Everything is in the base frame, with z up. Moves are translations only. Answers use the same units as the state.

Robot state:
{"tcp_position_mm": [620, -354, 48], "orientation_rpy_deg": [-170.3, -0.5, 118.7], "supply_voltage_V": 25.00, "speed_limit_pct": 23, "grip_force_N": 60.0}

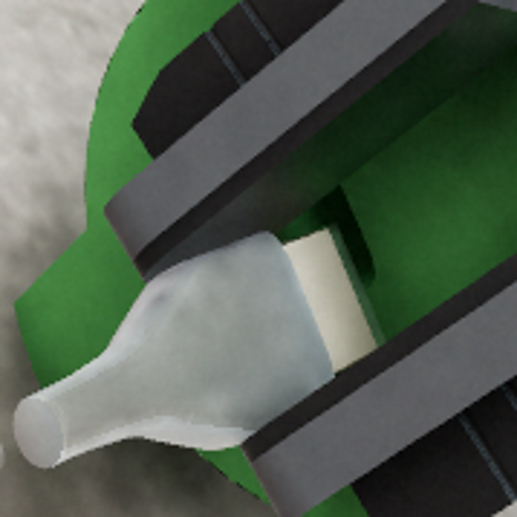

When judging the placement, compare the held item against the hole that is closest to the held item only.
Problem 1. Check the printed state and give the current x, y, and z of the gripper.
[620, -354, 48]
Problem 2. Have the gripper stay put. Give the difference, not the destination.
[0, 0, 0]
